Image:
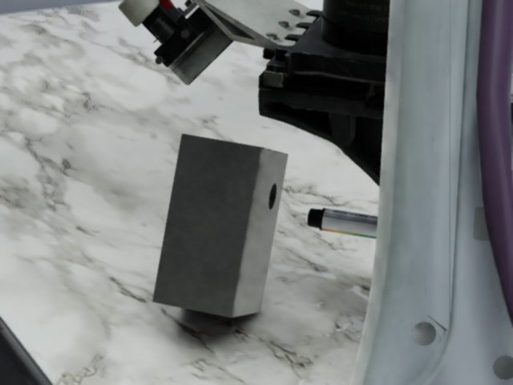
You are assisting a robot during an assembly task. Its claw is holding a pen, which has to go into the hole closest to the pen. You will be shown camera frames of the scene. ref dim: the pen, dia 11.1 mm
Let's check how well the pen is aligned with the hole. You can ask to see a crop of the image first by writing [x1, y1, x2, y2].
[230, 110, 380, 260]
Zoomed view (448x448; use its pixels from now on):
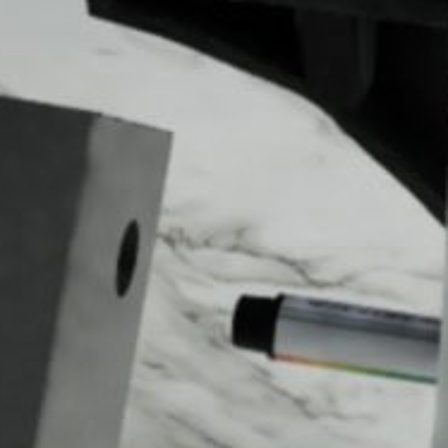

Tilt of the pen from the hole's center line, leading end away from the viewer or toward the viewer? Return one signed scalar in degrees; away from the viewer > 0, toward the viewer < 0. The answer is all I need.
0

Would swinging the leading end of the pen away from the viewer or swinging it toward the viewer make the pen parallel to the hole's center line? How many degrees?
0 degrees

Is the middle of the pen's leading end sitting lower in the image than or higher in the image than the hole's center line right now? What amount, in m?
lower, 0.0068 m

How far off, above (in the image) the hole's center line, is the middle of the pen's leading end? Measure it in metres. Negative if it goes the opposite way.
-0.0068

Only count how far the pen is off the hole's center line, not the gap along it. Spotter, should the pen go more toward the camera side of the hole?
Yes

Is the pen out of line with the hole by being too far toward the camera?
No

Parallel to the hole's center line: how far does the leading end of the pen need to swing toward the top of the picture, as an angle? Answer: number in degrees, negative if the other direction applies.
1
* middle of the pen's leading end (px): [237, 320]
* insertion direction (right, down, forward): [-0.95, -0.17, 0.24]
